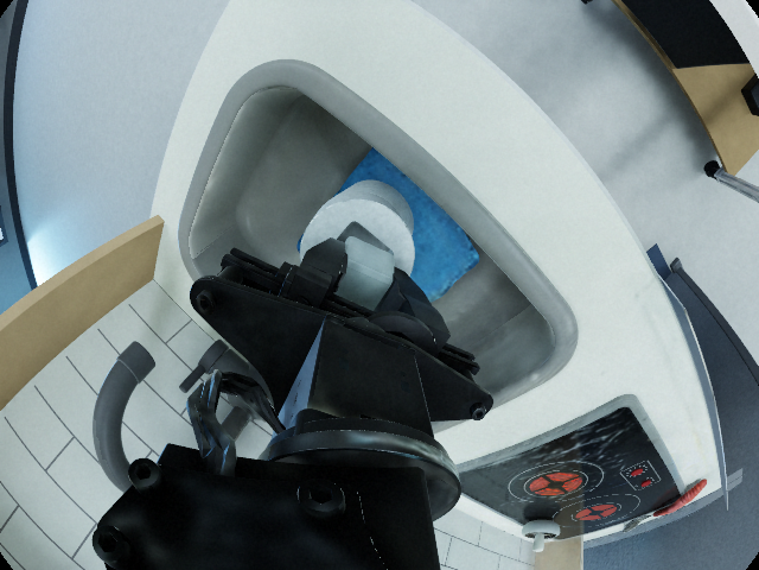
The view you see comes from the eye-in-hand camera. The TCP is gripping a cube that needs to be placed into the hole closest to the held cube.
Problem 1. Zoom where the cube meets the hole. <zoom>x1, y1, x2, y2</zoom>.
<zoom>280, 180, 430, 330</zoom>
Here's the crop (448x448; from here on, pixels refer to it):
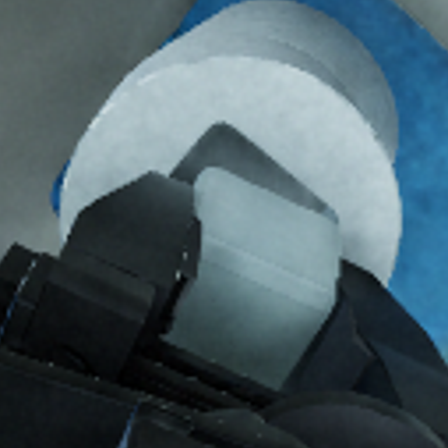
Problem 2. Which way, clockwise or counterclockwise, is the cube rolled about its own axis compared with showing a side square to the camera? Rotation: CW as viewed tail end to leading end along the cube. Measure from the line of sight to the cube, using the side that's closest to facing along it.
clockwise
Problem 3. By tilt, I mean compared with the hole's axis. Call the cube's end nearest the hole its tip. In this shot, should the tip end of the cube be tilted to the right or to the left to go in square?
It should be tilted to the left.
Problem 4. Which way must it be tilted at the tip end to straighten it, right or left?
left
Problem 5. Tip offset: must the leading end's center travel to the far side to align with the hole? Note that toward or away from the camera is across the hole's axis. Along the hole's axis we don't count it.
no
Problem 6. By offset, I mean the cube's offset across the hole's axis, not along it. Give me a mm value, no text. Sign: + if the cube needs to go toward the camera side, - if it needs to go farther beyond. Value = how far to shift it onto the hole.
3
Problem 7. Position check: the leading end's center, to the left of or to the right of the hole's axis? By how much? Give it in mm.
right, 2 mm
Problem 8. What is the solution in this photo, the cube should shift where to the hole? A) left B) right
A
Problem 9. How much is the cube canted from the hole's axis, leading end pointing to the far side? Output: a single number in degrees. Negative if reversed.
-10.7
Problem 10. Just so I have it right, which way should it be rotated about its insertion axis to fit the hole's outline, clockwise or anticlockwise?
Clockwise
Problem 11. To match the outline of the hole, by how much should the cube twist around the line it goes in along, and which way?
Clockwise, 14.9°.
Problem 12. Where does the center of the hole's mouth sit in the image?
(230, 230)
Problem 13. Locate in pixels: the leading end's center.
(244, 250)
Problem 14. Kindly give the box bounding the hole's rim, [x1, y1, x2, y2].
[114, 114, 346, 337]
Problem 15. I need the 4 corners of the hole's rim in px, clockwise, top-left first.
(219, 114), (346, 220), (240, 337), (114, 240)
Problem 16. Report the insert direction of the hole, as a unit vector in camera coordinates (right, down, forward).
[-0.06, -0.39, 0.92]
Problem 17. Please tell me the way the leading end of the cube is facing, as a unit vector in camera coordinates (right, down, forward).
[0.05, -0.55, 0.83]
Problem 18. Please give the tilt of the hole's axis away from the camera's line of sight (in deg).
18.1 deg
